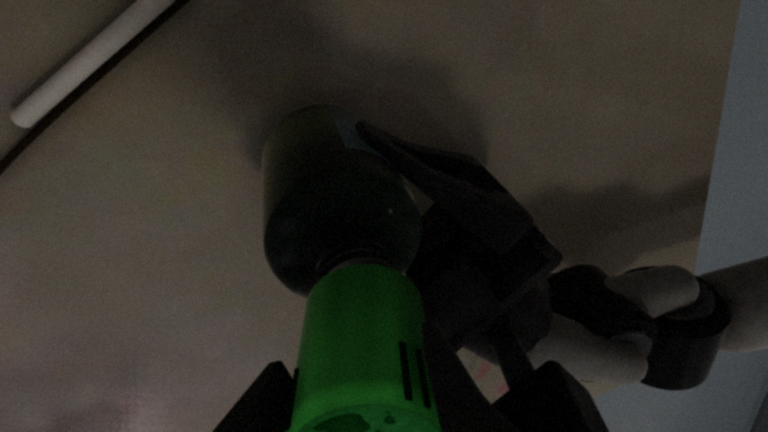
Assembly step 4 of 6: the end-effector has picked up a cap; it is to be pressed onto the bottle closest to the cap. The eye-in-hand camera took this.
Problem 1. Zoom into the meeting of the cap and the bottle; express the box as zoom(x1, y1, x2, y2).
zoom(220, 142, 510, 432)
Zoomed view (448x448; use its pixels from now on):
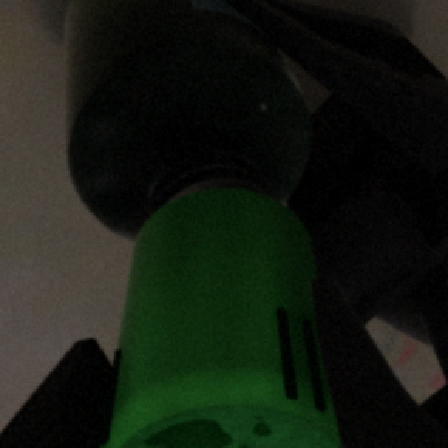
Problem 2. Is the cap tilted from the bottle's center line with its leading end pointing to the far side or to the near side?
far side
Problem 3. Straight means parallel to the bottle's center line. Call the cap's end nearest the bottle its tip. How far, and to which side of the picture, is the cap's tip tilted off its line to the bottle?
10° to the right
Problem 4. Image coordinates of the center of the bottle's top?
(215, 227)
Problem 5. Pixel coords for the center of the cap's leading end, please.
(223, 259)
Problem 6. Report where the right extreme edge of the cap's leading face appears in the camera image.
(311, 243)
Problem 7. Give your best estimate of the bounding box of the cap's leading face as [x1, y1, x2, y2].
[131, 186, 312, 323]
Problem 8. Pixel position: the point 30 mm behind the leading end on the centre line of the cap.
(225, 388)
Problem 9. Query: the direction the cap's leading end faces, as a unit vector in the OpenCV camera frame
[-0.06, -0.50, 0.87]
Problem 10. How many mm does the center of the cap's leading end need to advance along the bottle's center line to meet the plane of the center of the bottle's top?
7.8 mm
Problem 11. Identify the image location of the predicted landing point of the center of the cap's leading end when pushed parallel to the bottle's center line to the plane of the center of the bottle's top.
(215, 233)
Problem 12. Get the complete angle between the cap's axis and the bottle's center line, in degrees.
11 deg
